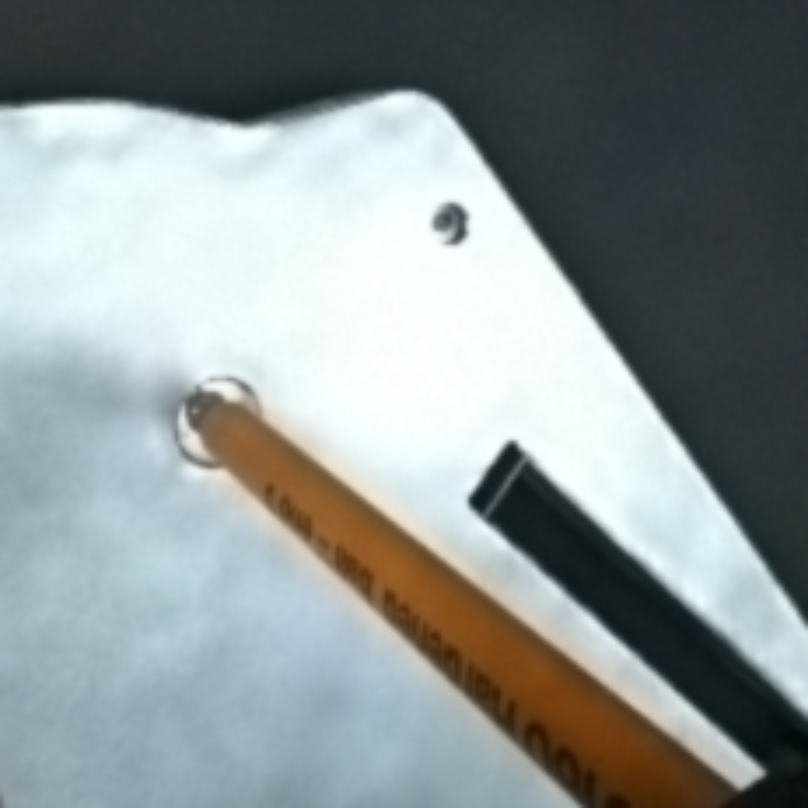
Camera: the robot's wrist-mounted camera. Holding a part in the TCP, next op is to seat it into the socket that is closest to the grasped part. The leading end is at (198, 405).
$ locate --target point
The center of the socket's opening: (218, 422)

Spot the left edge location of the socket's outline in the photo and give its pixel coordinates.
(178, 426)

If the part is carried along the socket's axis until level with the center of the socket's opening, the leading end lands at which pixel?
(197, 404)

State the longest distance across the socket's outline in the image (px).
87 px

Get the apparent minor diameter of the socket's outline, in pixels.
77 px

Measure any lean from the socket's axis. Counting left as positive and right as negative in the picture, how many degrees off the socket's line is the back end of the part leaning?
-5°

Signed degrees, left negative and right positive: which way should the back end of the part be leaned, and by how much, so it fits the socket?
-5°

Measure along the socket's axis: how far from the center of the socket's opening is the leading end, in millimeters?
0.6 mm

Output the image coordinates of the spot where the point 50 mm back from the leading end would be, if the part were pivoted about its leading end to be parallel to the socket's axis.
(315, 505)

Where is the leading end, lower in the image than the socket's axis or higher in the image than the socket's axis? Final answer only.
Higher

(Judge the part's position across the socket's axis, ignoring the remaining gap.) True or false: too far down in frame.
False
